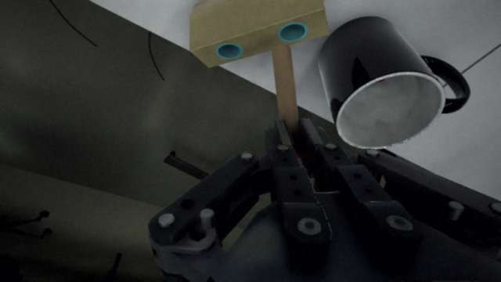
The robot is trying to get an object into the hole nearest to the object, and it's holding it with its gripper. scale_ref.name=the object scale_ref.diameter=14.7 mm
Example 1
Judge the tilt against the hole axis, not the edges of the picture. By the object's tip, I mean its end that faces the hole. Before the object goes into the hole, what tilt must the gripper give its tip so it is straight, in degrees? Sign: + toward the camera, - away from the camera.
+7°
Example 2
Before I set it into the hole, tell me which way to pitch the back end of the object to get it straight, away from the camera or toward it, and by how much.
Away from the camera by 7°
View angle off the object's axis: 49°
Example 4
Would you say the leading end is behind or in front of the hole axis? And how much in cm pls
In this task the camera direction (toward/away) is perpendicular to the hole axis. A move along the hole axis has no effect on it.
In front, 0.2 cm
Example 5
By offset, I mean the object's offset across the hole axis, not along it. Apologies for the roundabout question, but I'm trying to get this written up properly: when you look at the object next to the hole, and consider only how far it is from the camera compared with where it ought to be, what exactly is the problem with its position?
It's too close to the camera
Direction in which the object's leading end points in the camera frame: [-0.04, -0.92, 0.38]
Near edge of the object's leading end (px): (280, 44)
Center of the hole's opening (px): (292, 32)
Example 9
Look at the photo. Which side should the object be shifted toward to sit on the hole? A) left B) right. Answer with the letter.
B
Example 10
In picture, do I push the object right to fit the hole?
Yes
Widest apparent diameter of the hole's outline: 25 px
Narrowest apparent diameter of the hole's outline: 15 px
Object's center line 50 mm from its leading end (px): (287, 109)
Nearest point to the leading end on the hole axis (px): (294, 50)
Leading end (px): (281, 50)
